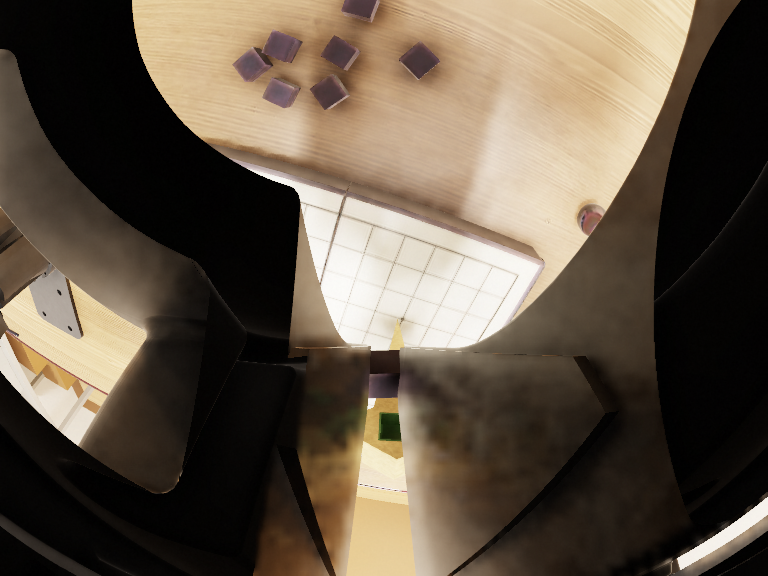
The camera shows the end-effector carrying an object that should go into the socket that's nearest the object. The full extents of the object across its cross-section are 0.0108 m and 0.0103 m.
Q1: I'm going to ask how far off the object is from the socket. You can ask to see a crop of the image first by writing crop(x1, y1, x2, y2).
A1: crop(320, 320, 450, 450)
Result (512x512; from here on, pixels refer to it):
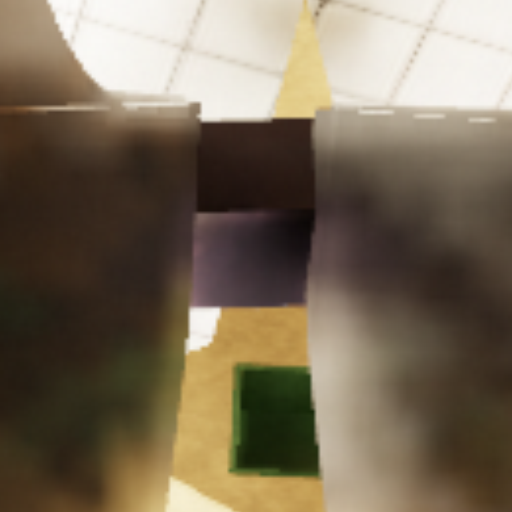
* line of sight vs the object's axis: 43°

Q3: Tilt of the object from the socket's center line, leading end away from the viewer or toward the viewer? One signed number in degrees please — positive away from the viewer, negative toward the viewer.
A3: -1

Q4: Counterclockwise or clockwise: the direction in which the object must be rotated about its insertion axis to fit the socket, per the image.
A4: clockwise

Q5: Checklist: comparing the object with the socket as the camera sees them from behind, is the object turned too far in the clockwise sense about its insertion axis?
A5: No
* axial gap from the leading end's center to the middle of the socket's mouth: 17.0 mm
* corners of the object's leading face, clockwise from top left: (175, 218), (303, 214), (319, 306), (183, 310)
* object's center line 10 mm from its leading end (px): (253, 174)

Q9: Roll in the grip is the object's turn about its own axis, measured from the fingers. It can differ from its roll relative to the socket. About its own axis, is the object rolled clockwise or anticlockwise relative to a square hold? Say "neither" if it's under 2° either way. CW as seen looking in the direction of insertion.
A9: anticlockwise
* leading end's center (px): (245, 261)

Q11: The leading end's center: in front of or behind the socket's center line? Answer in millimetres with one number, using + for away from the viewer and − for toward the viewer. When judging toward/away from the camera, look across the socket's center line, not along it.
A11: 3.5

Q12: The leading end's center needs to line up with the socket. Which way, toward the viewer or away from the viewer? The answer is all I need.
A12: toward
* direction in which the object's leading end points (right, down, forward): [-0.06, 0.85, 0.52]
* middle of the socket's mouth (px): (304, 420)
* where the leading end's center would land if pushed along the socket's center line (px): (236, 382)

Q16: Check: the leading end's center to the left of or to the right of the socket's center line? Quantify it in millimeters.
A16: 6.4 mm left

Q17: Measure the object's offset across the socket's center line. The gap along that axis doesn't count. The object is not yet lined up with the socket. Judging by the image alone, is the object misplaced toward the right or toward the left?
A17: Toward the left
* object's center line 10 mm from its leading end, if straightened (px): (251, 176)
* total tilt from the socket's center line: 1°
